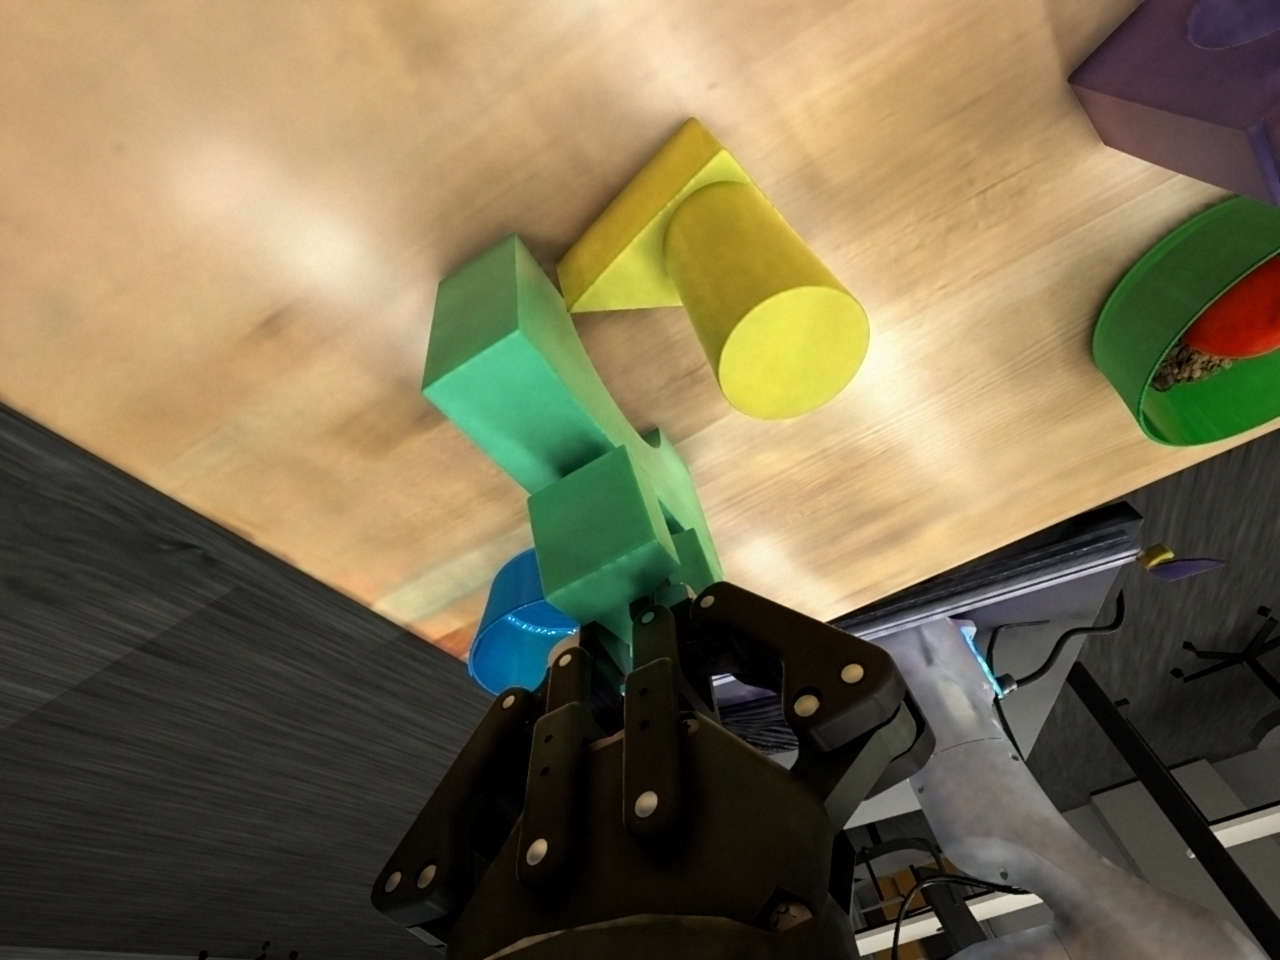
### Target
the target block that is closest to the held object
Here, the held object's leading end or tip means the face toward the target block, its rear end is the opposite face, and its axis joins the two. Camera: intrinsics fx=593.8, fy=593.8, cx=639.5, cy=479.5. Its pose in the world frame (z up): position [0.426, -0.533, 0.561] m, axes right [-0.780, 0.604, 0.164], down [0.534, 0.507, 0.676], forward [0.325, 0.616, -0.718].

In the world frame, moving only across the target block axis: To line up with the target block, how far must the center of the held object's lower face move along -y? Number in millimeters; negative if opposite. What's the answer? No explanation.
+3.9

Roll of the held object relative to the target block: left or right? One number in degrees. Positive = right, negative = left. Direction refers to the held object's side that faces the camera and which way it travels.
+1

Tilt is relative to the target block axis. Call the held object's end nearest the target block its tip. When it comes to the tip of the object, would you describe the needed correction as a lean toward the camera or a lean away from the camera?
Away

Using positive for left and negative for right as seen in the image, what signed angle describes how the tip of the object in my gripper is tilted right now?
4°

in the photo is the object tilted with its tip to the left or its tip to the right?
left

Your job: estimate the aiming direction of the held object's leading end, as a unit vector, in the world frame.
[0.02, -0.11, -0.99]

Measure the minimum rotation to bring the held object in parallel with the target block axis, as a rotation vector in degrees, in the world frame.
[7, 1, 0]

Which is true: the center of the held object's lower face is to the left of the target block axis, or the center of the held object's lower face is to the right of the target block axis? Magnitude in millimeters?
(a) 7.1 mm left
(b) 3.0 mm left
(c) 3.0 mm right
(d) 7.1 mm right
d

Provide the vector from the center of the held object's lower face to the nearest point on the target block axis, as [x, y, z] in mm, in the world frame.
[5.9, -3.9, 0.0]

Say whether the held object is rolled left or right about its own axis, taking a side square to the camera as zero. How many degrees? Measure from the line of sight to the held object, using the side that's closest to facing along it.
18° left
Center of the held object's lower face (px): (627, 525)
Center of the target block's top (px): (603, 504)
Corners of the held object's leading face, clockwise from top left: (522, 499), (623, 442), (711, 547), (629, 588)
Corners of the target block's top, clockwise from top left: (418, 393), (518, 329), (726, 578), (655, 611)
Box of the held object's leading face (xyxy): [522, 442, 711, 588]
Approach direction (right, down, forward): [-0.16, -0.68, 0.72]
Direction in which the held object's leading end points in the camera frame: [-0.25, -0.72, 0.65]
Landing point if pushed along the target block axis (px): (622, 501)
